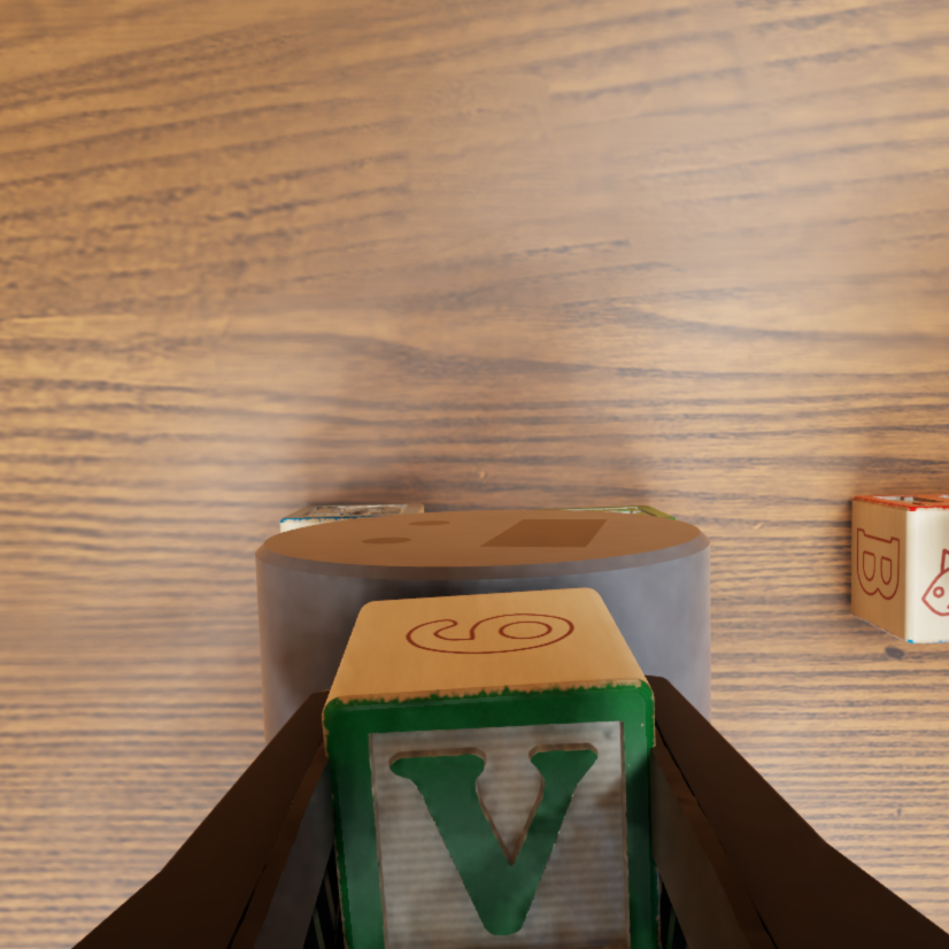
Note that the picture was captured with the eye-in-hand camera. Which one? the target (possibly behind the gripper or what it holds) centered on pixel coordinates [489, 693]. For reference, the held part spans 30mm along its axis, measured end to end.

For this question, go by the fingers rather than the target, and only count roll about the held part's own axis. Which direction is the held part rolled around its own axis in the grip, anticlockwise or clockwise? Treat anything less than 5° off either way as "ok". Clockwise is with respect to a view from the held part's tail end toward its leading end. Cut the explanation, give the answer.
ok

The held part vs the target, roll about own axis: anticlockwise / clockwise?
Anticlockwise

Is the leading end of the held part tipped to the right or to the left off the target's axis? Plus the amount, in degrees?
0°

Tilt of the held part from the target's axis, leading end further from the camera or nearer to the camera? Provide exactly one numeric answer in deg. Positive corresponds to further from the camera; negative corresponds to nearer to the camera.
-5

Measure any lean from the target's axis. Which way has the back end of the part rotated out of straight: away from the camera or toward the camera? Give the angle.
Away from the camera, 5°
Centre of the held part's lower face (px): (486, 706)
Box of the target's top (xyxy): [418, 569, 559, 814]
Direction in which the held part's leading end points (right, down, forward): [-0.01, -0.18, 0.98]
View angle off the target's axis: 18°
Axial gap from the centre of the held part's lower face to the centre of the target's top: 5.2 mm
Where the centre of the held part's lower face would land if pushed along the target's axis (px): (485, 693)
